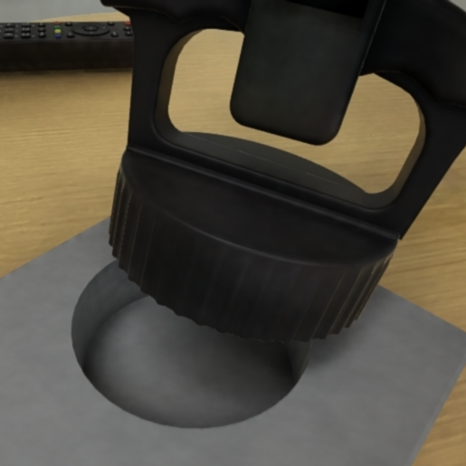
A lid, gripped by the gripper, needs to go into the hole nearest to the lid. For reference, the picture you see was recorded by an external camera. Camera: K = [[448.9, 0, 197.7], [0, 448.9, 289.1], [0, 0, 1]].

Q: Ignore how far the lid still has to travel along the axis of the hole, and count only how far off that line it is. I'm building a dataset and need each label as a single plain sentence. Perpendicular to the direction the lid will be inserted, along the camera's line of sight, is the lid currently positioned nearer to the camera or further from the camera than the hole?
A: It is positioned further from the camera.
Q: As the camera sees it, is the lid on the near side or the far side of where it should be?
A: the far side
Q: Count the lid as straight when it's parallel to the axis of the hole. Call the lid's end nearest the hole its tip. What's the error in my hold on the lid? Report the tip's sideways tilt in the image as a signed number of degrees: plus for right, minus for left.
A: -9°
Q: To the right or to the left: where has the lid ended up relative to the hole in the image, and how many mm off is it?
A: To the right, 10.3 mm
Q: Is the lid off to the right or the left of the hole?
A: It's off to the right.
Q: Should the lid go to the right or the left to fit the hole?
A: It should go to the left.
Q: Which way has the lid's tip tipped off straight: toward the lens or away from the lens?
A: Toward the lens, by 11°.
